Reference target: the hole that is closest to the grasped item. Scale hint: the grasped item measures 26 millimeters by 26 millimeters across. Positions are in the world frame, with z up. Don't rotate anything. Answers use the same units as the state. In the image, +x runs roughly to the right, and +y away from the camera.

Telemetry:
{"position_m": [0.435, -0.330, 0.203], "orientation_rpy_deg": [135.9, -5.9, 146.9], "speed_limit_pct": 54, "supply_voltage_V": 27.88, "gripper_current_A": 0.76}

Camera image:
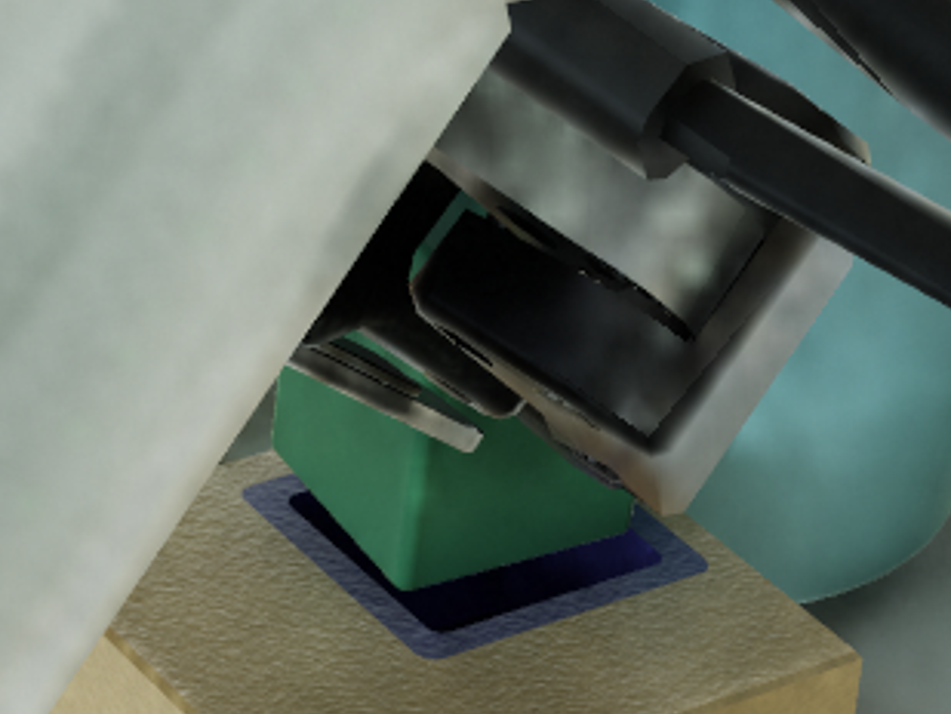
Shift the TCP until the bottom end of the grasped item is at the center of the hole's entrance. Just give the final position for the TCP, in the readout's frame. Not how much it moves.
[0.438, -0.331, 0.200]
